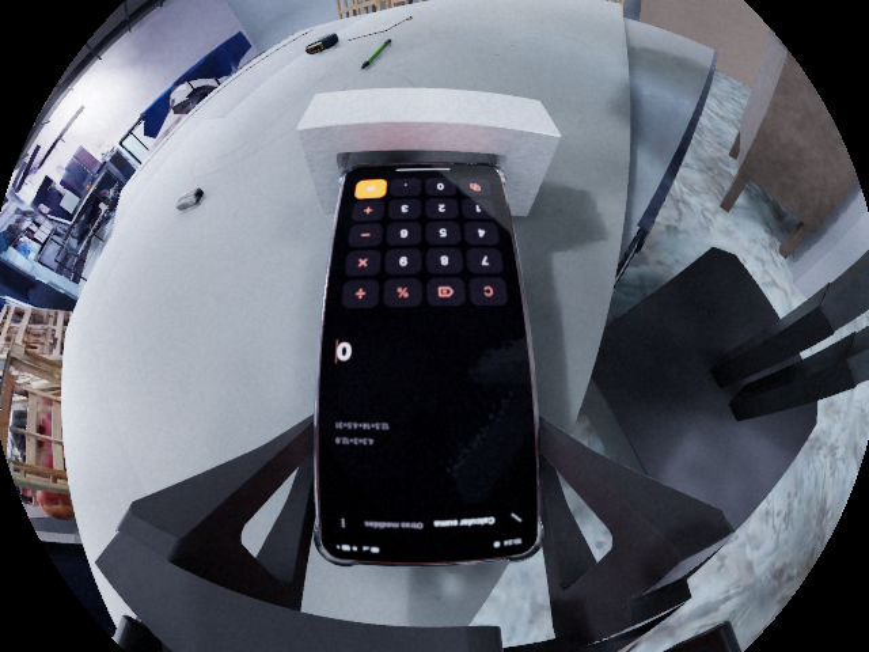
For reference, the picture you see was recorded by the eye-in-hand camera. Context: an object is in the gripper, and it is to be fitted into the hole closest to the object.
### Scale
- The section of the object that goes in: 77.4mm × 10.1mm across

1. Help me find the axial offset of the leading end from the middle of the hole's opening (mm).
1

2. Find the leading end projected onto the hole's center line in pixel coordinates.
(422, 163)

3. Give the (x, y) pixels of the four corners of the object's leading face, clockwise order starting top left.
(351, 162), (493, 160), (489, 174), (354, 176)

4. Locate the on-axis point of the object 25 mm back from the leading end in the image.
(422, 203)

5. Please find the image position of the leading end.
(422, 165)

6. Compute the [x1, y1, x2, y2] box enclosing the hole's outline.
[335, 153, 508, 177]

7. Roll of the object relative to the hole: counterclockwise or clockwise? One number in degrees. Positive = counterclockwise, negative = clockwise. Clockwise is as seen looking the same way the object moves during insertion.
3

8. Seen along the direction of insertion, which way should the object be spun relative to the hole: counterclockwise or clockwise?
It should be spun clockwise.

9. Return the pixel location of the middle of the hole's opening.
(421, 161)

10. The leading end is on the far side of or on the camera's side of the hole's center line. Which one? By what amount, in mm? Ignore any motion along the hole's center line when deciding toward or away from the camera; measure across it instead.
2 mm to the far side

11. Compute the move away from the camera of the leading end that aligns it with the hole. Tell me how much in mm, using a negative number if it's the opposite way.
-2

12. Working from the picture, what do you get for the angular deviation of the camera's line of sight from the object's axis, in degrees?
42

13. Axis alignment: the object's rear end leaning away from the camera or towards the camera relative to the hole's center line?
Away

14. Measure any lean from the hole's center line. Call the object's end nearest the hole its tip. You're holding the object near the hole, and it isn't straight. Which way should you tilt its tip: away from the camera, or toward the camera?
away

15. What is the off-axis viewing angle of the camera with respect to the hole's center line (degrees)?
37

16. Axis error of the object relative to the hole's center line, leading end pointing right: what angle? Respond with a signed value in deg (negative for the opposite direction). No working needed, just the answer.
1
